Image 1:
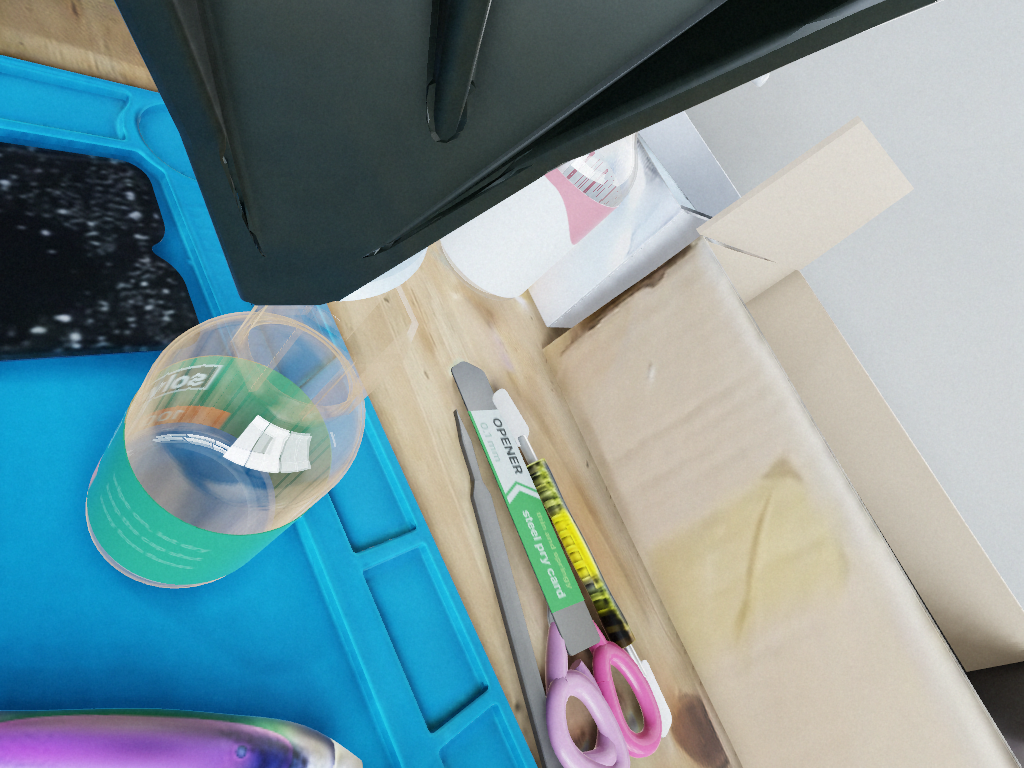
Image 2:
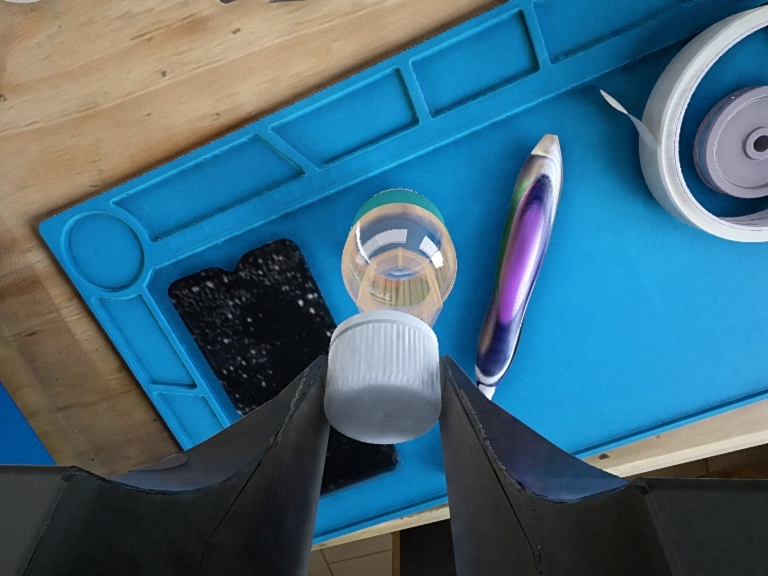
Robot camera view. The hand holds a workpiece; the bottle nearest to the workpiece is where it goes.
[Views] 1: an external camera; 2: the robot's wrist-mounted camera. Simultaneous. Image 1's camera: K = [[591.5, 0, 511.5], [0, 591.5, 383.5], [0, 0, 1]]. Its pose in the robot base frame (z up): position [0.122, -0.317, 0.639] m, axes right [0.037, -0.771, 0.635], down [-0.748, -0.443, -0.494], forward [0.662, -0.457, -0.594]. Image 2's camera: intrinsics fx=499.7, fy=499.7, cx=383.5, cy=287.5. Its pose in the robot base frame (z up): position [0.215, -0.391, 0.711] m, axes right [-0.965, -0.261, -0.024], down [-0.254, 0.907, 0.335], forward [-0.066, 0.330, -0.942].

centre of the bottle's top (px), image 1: (353, 301)
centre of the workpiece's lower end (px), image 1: (327, 224)
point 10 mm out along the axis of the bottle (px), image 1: (382, 265)
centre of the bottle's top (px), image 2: (399, 305)
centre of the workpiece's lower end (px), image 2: (384, 346)
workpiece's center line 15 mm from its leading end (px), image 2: (382, 389)
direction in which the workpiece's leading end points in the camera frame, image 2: [0.02, -0.69, 0.72]
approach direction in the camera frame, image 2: [0.02, -0.34, 0.94]
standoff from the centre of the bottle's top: 9.8 mm
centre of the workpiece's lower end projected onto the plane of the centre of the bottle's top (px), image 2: (384, 333)
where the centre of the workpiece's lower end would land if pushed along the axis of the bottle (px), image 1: (301, 262)

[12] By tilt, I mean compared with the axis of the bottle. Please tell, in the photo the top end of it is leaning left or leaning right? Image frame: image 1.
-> left

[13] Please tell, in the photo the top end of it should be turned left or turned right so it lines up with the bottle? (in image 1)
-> right

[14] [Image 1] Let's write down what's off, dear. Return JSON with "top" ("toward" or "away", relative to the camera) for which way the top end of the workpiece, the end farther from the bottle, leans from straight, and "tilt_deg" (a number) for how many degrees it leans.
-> {"top": "toward", "tilt_deg": 11}

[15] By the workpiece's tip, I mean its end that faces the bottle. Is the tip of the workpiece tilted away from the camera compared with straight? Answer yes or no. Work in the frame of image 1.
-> yes
